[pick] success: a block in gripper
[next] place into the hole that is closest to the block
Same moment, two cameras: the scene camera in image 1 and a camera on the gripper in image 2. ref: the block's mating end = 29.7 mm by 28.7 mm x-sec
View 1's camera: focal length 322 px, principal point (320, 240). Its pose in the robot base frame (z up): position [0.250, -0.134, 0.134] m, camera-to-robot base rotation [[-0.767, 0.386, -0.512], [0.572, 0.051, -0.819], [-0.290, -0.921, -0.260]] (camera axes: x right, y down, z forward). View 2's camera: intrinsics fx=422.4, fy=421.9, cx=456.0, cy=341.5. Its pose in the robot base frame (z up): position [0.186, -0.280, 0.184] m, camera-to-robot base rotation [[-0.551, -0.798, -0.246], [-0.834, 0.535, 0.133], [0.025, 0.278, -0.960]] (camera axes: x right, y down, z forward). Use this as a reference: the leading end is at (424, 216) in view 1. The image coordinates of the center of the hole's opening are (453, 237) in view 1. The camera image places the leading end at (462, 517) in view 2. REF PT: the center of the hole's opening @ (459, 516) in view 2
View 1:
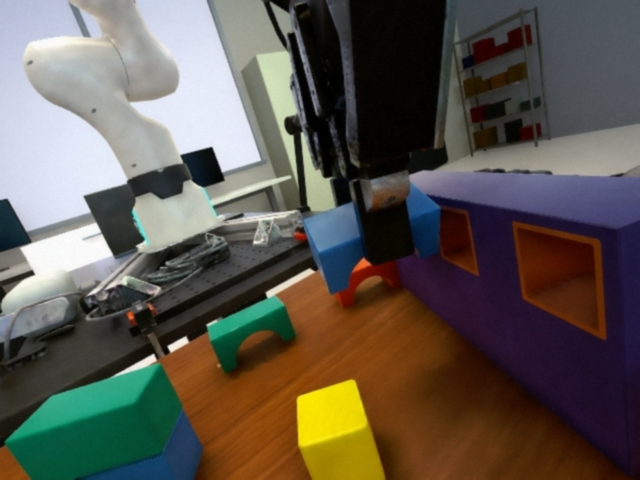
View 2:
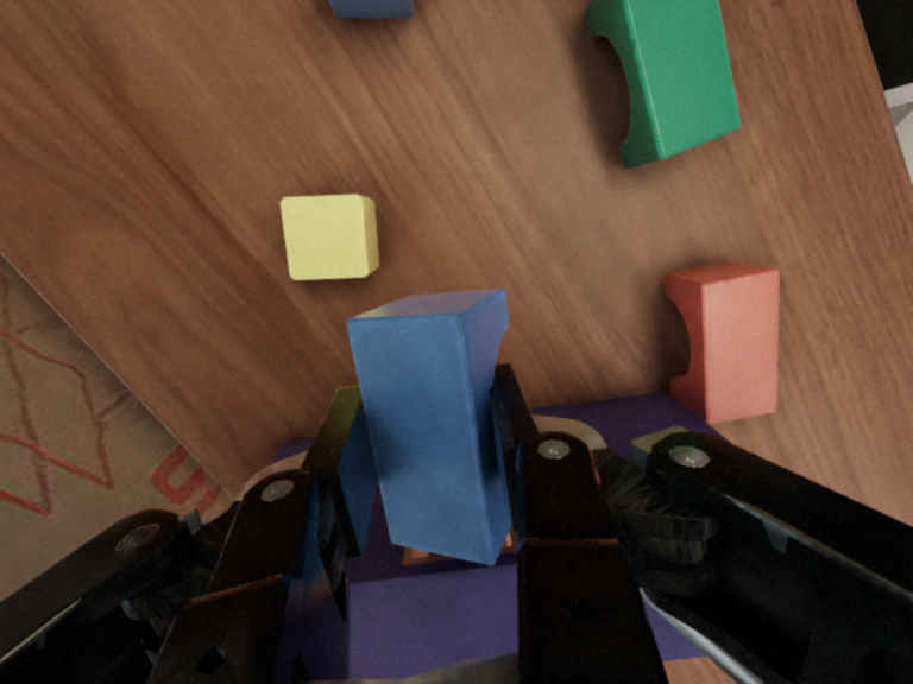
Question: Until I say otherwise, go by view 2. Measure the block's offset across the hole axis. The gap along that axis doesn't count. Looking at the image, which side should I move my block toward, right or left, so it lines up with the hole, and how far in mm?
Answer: Left, 0.9 mm
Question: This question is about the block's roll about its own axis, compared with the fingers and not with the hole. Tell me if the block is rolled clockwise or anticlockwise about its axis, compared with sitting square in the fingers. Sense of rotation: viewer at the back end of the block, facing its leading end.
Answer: Clockwise
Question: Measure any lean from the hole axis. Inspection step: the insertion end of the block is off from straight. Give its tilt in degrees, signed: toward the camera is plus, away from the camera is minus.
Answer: 1.5°
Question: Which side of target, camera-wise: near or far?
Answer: Near.
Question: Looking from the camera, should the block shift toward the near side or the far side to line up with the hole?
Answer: Far side
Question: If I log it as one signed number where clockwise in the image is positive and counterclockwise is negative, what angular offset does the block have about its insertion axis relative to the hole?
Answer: 24.9°
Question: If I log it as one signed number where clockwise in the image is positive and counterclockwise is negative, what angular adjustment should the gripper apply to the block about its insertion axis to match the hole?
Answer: -24.9°
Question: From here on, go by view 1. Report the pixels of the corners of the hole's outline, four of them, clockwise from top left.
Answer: (433, 206), (465, 214), (475, 271), (443, 255)
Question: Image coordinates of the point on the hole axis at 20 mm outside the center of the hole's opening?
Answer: (419, 249)
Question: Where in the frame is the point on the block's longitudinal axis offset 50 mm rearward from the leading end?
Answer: (334, 250)
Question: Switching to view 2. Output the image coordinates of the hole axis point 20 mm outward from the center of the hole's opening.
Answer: (451, 462)
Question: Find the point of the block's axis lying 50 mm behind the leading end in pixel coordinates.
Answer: (436, 343)
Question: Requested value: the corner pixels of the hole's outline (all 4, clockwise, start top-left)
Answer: (417, 492), (499, 482), (512, 546), (410, 558)
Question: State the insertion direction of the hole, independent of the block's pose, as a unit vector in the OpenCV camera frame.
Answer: [0.13, 0.95, 0.28]
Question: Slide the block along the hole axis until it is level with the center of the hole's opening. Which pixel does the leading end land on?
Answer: (468, 553)
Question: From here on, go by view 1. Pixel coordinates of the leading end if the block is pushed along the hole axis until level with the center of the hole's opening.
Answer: (445, 208)
